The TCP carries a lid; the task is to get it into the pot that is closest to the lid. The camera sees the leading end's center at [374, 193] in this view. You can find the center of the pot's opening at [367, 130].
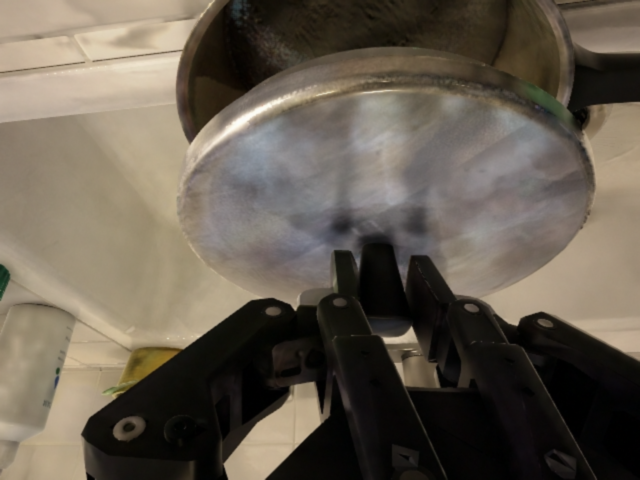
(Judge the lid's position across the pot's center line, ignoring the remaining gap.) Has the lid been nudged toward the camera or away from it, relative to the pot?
Away from it
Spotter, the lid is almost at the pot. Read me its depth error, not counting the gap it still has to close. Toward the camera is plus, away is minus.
-11 mm
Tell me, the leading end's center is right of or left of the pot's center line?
Right
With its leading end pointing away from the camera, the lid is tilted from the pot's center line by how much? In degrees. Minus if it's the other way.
1
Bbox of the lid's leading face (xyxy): [204, 46, 557, 270]
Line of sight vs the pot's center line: 46 degrees
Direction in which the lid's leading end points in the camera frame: [0.02, -0.85, 0.53]
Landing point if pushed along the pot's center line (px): [371, 148]
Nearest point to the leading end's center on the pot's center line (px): [370, 177]
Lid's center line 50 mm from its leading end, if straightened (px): [380, 304]
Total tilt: 1 degree
